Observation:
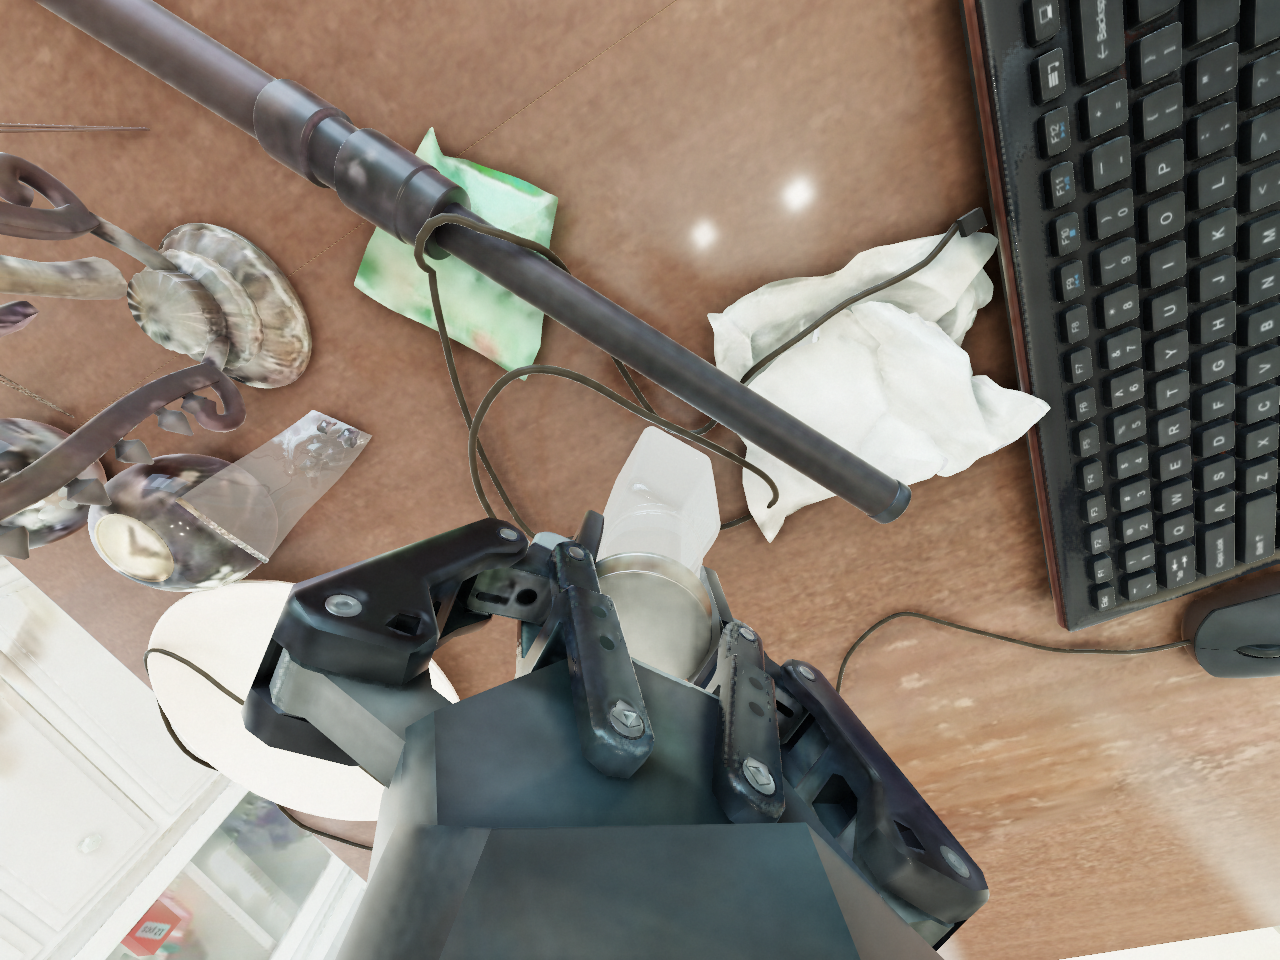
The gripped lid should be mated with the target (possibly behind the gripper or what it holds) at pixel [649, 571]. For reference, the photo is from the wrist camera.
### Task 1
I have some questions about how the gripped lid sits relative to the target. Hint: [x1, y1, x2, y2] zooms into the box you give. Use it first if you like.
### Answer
[480, 490, 750, 760]
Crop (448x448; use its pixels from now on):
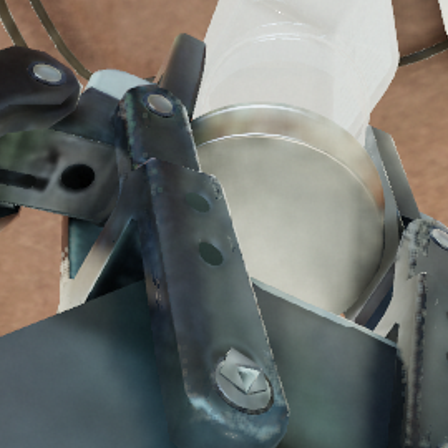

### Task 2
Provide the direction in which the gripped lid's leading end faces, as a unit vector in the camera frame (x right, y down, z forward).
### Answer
[0.05, -0.35, 0.94]

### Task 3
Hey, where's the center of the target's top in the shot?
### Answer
(281, 135)

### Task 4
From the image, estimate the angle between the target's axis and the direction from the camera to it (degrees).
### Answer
33

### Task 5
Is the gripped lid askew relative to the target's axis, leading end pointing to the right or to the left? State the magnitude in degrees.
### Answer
1° left

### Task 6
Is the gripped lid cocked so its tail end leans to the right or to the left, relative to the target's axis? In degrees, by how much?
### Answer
1° right

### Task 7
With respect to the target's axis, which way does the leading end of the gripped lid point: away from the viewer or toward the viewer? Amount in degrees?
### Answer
2° away

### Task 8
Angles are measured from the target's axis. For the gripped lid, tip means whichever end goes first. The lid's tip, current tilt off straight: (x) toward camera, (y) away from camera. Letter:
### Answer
y

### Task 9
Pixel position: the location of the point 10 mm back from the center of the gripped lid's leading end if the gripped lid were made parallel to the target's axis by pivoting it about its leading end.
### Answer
(259, 240)

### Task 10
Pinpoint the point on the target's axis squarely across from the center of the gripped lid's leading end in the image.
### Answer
(275, 205)

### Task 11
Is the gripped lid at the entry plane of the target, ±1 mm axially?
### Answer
No

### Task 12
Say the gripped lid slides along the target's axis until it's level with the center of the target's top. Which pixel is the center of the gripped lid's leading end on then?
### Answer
(271, 134)

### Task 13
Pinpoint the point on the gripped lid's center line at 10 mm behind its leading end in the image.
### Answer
(260, 239)
